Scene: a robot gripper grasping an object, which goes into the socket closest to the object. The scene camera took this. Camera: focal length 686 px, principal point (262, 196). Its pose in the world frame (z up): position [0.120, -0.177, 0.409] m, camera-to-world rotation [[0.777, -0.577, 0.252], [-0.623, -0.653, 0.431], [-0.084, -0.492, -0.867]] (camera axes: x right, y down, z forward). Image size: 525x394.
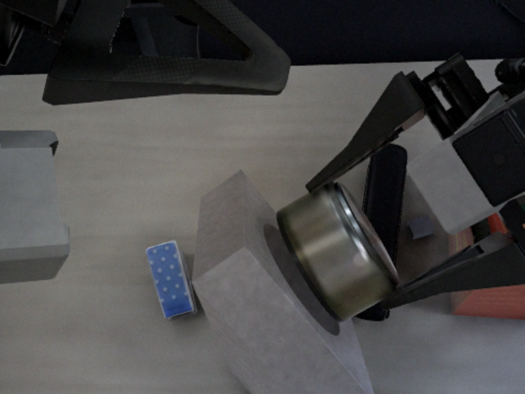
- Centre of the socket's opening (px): (302, 278)
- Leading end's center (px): (310, 265)
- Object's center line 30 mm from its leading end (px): (357, 238)
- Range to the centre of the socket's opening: 37.7 cm
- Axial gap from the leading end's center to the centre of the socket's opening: 6.4 mm
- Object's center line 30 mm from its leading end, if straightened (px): (355, 235)
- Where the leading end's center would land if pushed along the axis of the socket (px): (301, 271)
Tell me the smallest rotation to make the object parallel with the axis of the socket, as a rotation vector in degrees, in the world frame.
[-2, -1, 3]
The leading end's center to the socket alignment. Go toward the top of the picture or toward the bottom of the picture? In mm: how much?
Down, 3.3 mm
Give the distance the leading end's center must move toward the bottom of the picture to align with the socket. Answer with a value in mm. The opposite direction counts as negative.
3.3
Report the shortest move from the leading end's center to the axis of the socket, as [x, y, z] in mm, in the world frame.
[-3.4, -5.2, 5.2]
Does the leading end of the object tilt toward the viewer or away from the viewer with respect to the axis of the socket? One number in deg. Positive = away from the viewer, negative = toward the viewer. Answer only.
0
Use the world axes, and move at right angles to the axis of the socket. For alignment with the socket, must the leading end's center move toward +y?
No
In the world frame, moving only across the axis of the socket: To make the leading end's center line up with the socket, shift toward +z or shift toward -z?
+z
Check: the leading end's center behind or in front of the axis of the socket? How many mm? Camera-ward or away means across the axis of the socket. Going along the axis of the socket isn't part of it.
Can't tell exactly from this view: somewhere between 1.0 mm in front and 11.0 mm behind. A closer look or another angle would help.
